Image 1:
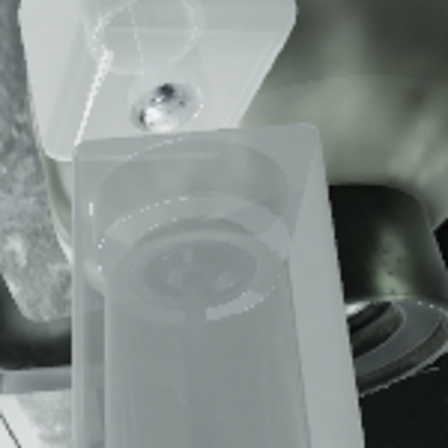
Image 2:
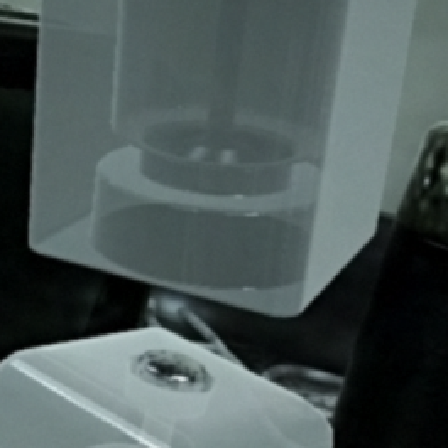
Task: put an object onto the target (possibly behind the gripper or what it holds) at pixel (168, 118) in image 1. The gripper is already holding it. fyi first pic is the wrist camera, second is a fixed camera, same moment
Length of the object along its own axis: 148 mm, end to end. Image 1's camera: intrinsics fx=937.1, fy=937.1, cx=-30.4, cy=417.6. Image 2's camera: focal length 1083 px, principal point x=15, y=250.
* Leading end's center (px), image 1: x=187, y=204
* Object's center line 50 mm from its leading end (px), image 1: x=202, y=416
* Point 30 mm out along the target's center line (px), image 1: x=196, y=233
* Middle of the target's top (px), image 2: x=175, y=358
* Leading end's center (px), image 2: x=206, y=242
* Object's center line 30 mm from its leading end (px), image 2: x=226, y=72
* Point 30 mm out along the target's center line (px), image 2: x=214, y=199
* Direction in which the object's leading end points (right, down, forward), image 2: [-0.04, 0.93, 0.37]
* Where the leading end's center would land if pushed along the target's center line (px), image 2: x=177, y=359
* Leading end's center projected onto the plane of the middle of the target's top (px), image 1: x=167, y=120
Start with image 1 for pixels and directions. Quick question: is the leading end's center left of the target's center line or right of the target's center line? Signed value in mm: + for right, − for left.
-0.4
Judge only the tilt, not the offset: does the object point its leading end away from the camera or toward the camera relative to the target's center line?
Away
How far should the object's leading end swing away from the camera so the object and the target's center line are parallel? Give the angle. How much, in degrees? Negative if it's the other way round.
-6
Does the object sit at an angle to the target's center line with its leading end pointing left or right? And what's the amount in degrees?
Right, 8 deg
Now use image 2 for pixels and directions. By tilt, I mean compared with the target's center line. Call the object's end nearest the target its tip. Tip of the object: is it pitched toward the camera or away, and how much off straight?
Away, 7°
